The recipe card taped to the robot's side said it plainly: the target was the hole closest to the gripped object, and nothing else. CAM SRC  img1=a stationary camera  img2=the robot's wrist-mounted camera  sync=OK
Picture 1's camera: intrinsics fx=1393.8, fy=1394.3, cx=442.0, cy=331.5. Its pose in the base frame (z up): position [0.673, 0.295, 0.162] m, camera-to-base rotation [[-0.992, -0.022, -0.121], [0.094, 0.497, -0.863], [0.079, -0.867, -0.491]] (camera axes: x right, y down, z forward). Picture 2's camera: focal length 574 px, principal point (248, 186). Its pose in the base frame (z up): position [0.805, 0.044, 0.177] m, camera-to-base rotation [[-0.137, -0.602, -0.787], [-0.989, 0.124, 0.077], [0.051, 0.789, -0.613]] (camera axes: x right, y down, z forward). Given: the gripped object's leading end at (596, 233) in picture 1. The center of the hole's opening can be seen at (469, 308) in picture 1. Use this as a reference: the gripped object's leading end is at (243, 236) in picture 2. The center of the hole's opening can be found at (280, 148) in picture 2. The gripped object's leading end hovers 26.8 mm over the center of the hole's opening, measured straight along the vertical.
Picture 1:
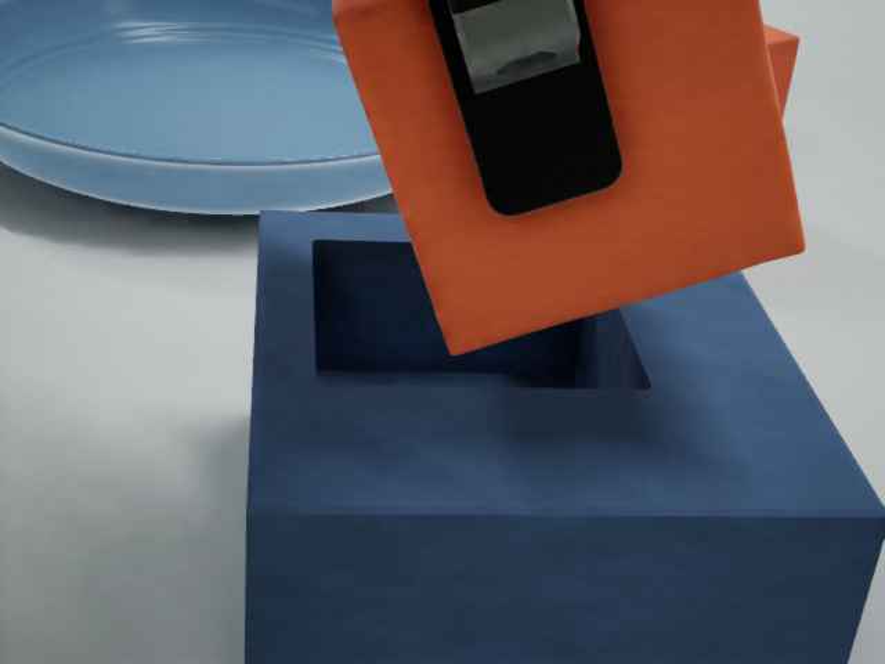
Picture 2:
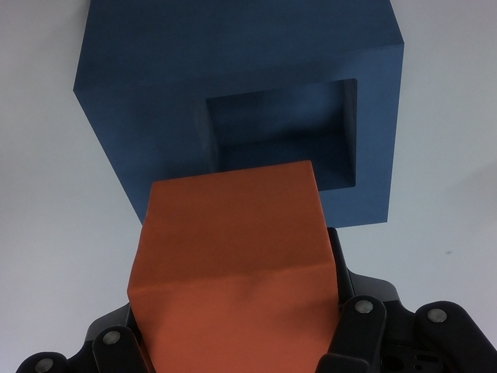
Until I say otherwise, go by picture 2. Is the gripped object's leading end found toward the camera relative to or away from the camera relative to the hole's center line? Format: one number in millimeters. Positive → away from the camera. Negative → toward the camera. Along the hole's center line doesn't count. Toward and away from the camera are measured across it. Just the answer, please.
21

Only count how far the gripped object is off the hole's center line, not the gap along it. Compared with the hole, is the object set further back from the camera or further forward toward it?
Further back

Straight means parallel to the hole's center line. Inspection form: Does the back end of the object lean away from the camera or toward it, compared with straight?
The back end leans 20° toward the camera.

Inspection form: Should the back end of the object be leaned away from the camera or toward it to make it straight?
The back end should be leaned 20° away from the camera.

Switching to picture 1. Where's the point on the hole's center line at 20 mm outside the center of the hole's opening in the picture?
(478, 220)

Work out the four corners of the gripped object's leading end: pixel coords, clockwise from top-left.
(424, 216), (716, 130), (809, 255), (450, 359)

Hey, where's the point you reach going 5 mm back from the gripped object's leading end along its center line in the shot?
(590, 210)

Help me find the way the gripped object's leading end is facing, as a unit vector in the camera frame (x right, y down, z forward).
[0.27, 0.83, 0.48]

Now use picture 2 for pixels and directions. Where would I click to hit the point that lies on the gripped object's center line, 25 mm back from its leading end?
(244, 278)

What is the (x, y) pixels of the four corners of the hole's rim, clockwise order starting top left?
(188, 100), (357, 77), (355, 186), (219, 203)

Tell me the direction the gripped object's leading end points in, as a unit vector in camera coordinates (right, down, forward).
[-0.03, -0.53, 0.85]

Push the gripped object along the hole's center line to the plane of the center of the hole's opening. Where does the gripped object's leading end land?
(240, 183)

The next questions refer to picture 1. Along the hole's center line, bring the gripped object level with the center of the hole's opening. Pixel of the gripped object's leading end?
(578, 357)
